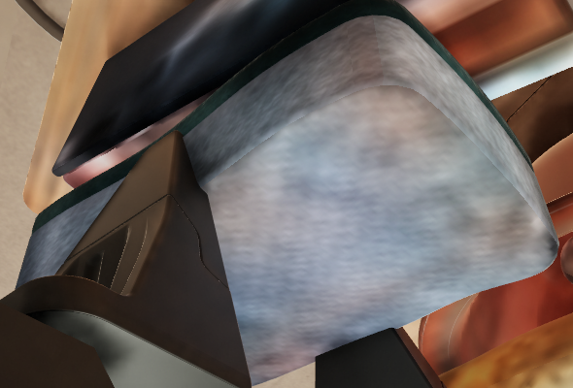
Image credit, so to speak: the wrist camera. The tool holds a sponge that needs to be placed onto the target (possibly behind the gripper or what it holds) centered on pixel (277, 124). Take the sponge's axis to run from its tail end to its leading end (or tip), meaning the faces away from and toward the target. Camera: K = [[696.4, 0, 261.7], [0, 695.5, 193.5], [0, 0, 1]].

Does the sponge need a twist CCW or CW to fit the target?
It needs a 2° twist CW.

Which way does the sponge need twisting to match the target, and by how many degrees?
Clockwise, 2°

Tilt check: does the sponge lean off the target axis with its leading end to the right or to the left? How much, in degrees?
9 deg left

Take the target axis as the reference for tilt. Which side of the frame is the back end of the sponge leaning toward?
Right

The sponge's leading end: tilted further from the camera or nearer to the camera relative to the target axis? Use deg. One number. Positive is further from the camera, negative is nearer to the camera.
+1

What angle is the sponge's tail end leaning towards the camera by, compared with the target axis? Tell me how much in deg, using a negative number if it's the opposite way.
+1

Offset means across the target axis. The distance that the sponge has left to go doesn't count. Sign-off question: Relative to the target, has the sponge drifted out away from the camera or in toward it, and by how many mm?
Out away from the camera, 8.8 mm

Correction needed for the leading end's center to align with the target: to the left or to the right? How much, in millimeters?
1.5 mm left

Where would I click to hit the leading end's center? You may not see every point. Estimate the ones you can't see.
(269, 195)

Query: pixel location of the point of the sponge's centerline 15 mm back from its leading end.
(269, 244)

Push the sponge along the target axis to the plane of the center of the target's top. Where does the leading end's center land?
(278, 150)

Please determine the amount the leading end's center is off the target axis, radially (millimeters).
8.9
